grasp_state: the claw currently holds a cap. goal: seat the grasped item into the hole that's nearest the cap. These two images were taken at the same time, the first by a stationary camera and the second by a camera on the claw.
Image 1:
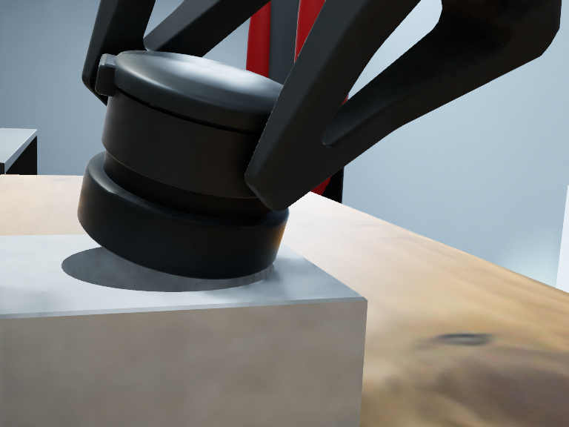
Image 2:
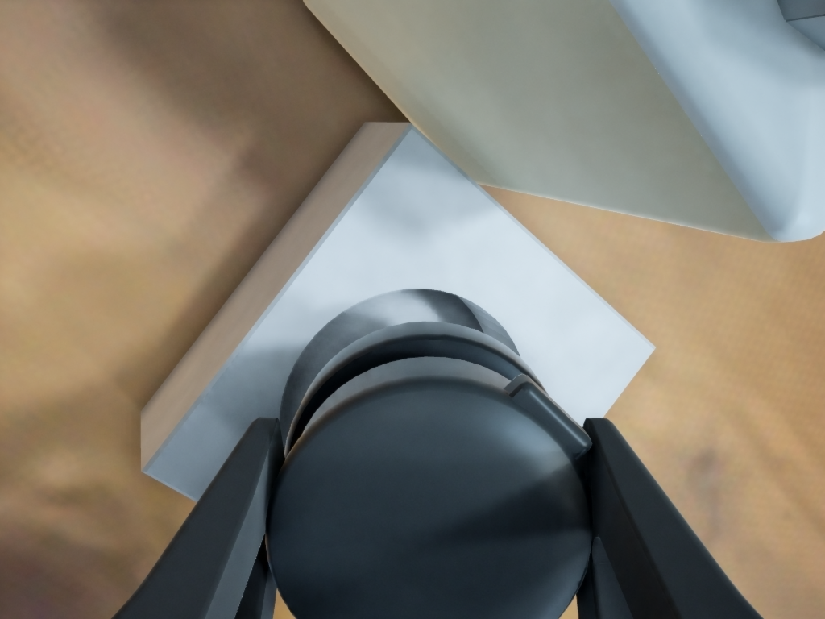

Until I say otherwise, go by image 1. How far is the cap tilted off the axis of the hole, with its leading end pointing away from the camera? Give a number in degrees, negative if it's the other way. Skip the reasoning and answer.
13.0
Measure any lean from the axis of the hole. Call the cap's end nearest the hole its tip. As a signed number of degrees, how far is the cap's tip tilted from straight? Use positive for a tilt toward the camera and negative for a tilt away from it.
-13.0°
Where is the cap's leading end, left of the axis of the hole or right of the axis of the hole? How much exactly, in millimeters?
Right, 2 mm
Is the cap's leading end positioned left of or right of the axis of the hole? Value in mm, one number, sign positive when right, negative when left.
2
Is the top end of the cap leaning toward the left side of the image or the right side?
Right side
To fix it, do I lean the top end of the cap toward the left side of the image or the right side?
Left side
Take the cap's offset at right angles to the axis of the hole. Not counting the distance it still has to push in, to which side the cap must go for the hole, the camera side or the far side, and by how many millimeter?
To the camera side, 3 mm.
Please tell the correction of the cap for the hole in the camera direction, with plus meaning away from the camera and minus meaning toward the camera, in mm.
-3 mm
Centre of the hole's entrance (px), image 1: (170,263)
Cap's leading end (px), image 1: (179,231)
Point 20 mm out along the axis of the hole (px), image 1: (172,171)
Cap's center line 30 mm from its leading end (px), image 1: (209,101)
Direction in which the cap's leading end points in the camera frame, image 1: [-0.26, 0.91, 0.34]
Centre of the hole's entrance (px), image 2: (409,413)
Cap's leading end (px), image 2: (425,445)
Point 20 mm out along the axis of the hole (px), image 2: (452,459)
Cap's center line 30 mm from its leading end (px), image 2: (439,528)
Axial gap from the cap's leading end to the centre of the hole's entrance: 6 mm
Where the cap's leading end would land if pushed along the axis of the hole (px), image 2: (413,431)
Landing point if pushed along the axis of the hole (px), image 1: (178,260)
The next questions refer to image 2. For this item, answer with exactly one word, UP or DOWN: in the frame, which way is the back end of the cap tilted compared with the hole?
UP
